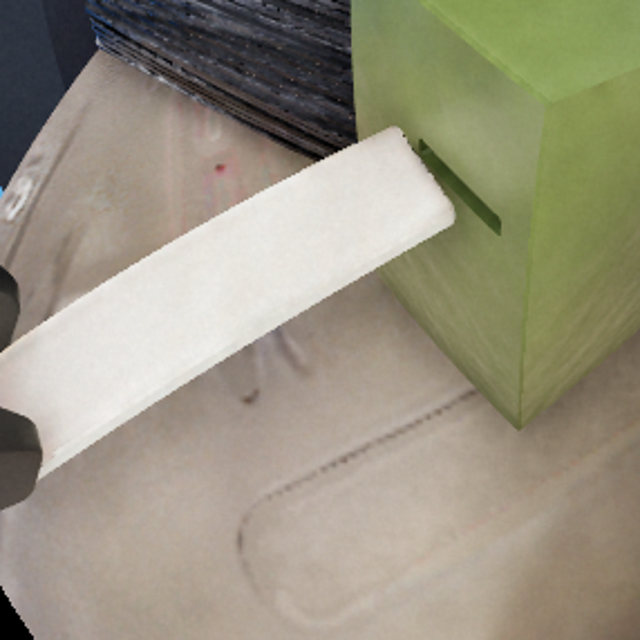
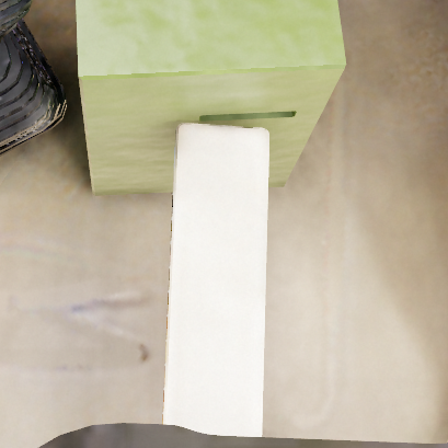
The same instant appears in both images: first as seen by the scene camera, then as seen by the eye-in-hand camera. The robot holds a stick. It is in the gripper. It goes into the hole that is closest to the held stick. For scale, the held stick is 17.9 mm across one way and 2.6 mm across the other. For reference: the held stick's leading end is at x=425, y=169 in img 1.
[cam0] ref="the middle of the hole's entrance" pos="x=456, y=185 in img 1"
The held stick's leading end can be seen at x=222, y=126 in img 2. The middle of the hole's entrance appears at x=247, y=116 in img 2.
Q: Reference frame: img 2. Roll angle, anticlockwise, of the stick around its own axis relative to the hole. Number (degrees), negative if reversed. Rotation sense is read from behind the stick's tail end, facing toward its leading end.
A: -3
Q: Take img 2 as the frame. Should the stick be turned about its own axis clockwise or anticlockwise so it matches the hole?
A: Anticlockwise
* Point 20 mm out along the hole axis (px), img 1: x=323, y=253
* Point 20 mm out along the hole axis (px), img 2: x=257, y=217
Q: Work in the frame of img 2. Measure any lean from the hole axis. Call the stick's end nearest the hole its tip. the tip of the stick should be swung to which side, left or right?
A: left
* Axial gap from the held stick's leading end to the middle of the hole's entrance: 2 mm
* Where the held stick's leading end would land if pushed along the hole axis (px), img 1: x=436, y=164
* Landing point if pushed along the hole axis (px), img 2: x=221, y=117
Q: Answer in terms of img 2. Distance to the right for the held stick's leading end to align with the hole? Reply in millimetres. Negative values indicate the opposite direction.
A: 5
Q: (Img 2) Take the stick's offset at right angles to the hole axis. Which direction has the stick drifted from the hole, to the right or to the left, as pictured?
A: It has drifted to the left.
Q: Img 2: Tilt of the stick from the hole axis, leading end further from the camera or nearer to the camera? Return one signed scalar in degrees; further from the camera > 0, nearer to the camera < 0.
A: -8
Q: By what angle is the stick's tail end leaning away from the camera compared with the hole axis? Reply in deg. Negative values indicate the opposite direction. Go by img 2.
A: 8
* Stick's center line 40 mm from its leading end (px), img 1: x=168, y=314
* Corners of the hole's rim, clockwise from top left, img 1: x=419, y=136, x=501, y=219, x=500, y=238, x=419, y=155
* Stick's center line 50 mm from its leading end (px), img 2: x=213, y=395
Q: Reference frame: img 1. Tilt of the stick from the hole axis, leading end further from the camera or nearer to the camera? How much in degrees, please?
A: Nearer, 11°
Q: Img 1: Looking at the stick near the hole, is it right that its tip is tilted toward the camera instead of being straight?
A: Yes
